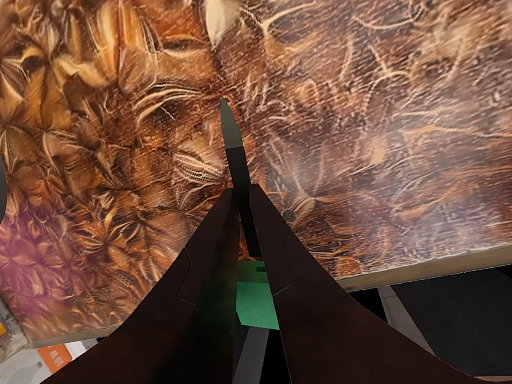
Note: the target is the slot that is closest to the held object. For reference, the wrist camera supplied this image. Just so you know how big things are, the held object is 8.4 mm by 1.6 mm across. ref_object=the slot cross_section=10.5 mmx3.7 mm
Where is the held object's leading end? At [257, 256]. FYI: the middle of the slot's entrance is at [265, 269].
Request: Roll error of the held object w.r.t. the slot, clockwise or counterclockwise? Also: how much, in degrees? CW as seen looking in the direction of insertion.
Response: 6.5 degrees counterclockwise
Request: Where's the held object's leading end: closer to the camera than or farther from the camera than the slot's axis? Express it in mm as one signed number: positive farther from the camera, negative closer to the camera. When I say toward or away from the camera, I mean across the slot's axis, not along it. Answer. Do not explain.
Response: 0.5
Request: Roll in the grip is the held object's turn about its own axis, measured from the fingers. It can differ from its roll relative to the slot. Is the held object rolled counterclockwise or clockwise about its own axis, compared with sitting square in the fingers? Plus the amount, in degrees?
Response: 7.3 degrees clockwise
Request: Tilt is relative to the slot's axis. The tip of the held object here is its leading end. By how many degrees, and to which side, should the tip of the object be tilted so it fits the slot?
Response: 1.7° to the right
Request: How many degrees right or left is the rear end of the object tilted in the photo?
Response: 1.7° right.
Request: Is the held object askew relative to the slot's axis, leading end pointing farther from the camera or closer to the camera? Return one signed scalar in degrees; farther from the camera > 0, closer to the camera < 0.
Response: 0.4
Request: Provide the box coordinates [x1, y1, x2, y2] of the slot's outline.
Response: [255, 266, 274, 272]
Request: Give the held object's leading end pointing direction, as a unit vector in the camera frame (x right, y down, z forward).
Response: [0.16, 0.91, 0.38]
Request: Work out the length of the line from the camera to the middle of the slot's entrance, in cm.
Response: 11.3 cm
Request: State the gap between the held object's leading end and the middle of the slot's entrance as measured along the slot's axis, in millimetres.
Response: 10.2
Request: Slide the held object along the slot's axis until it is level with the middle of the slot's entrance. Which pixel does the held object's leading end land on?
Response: [260, 269]
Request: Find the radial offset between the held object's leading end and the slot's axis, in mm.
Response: 2.6
